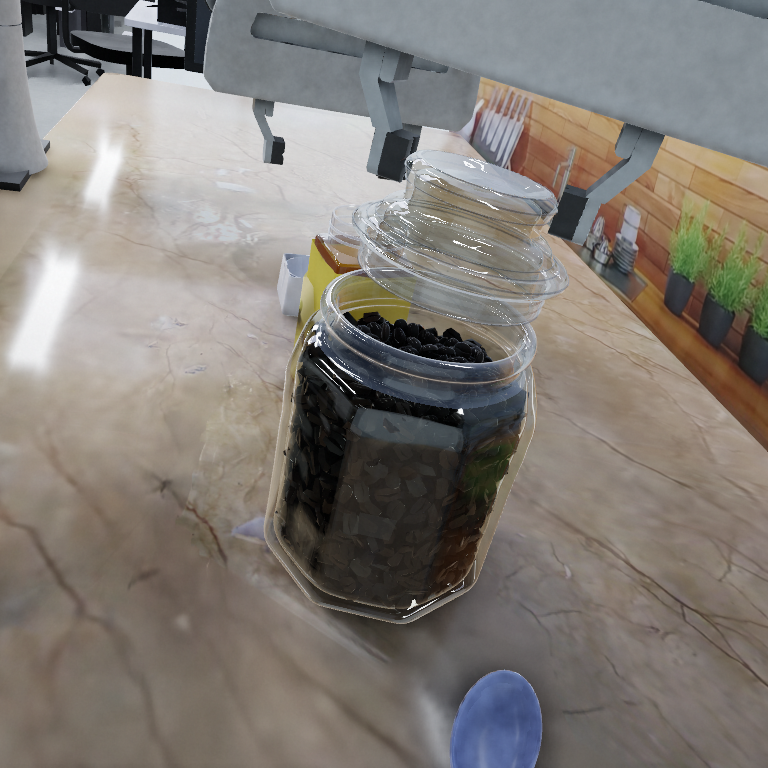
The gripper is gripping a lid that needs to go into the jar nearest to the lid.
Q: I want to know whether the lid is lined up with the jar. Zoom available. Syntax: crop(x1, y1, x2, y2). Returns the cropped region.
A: crop(260, 30, 690, 460)
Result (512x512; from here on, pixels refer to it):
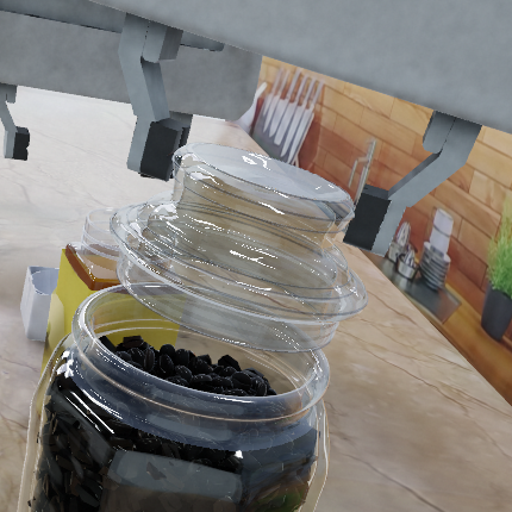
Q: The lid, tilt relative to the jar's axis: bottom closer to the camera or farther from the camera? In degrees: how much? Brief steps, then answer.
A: If it were straight, the lid would be seen about 69° from end-on
It's seen about 72° from end-on
Its upper end leans 72 - 69 = 3° farther from the camera, so its bottom points closer to the camera
=> 3° closer
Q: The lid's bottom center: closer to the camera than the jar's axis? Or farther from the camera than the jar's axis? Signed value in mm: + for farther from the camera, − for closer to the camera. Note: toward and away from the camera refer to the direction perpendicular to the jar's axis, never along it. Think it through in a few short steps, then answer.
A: Bottom at (224, 300), jar at (204, 335)
Gap along the axis ≈ 13.9 mm
Pushed straight in, it lands at (215, 335)
Its miss has a component of 2.3 px farther from the camera
Scale that way ≈ 1.11 px/mm
Offset = 2.3 / 1.11 = 2.1 mm
=> 2.1
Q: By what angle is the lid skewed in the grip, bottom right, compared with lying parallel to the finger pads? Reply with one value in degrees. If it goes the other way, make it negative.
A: 0
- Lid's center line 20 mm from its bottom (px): (242, 248)
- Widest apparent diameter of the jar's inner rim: 232 px
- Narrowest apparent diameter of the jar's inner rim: 96 px
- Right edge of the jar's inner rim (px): (317, 364)
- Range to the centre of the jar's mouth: 29.7 cm
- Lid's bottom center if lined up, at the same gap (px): (213, 300)
